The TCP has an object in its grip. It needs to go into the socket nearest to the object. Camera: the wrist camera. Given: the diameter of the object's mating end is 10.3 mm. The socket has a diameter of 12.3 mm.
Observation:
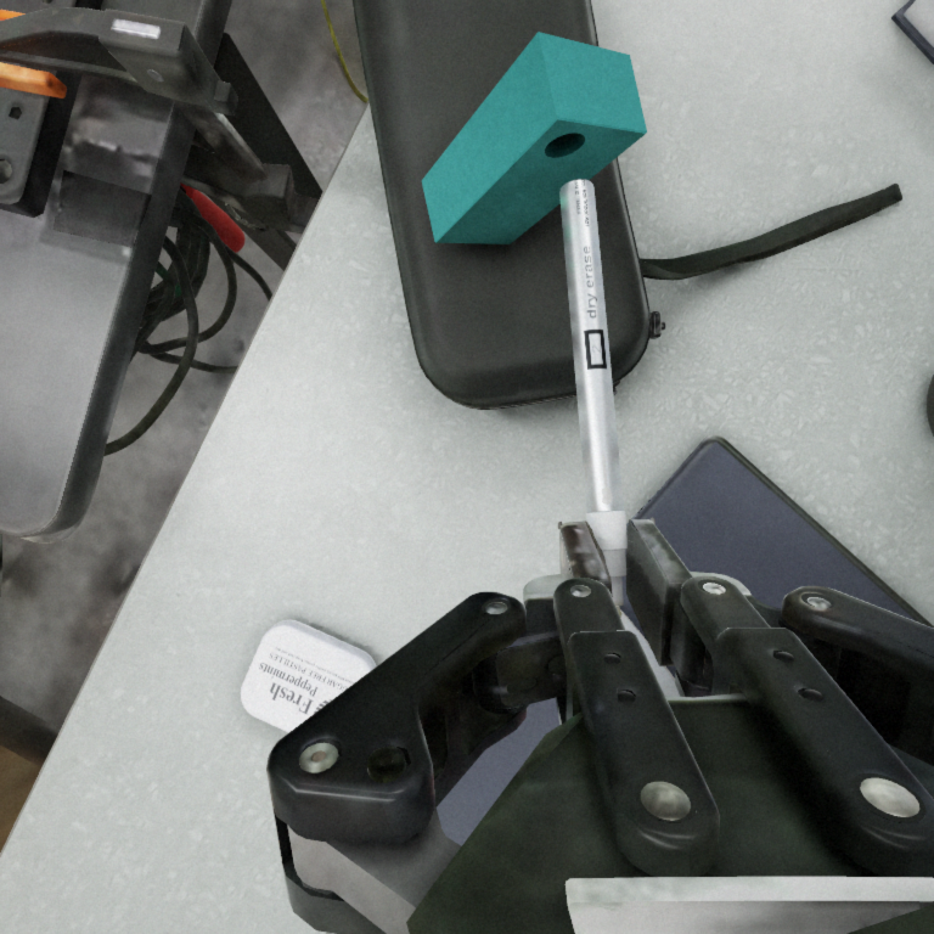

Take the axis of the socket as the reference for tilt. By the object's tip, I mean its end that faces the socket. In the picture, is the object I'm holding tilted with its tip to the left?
No
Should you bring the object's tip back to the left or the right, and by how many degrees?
The left, 7°
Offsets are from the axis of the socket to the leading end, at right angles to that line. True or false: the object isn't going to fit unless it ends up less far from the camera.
True
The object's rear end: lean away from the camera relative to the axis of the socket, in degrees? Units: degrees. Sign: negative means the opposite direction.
-8
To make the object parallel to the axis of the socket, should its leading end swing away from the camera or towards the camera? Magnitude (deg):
8° towards
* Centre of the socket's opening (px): x=564, y=145
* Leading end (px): x=576, y=187
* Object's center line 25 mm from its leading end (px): x=583, y=265
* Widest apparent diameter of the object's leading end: 35 px
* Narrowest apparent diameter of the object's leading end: 19 px
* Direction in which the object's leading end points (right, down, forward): [-0.06, -0.99, 0.12]
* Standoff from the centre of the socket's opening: 12.1 mm
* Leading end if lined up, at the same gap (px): x=573, y=184
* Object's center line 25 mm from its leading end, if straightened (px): x=594, y=267
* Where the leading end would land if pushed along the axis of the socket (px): x=567, y=149
